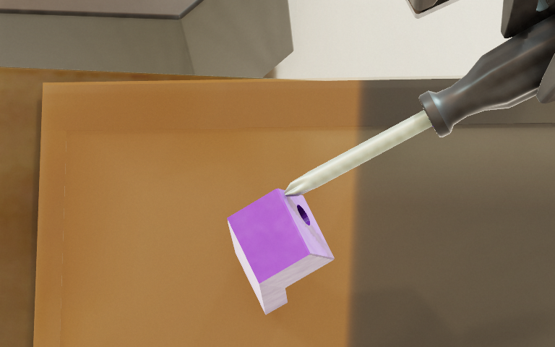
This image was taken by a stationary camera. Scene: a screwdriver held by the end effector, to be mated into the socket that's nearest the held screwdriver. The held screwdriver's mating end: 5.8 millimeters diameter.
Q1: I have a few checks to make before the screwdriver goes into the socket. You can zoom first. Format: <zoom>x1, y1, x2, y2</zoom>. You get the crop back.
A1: <zoom>240, 160, 380, 300</zoom>
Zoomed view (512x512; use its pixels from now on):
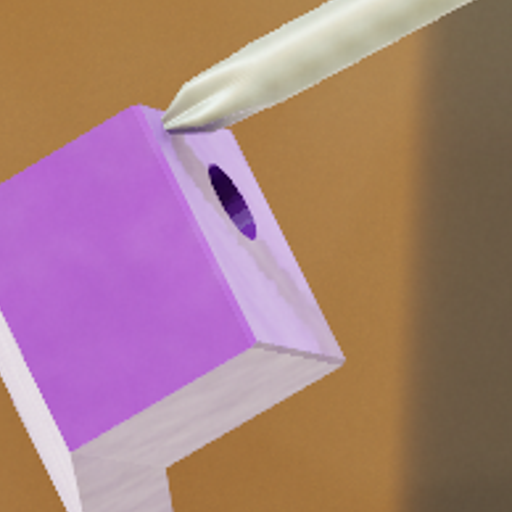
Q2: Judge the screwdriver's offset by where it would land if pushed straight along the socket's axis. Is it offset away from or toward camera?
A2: Toward
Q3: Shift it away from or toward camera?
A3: Away
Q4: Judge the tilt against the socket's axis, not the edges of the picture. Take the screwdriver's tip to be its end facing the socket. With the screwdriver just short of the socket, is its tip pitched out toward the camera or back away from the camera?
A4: Out toward the camera
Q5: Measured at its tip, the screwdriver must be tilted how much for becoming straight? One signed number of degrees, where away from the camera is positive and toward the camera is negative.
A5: +9°
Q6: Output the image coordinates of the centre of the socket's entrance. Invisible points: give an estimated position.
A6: [232, 201]
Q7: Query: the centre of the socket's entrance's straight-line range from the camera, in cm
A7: 62.2 cm
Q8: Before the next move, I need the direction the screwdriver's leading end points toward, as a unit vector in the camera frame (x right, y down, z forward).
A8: [-0.88, 0.47, 0.11]
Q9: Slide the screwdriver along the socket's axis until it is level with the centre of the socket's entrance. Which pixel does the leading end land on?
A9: [162, 128]
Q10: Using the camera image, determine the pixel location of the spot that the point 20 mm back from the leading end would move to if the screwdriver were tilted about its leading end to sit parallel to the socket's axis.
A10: [355, 13]
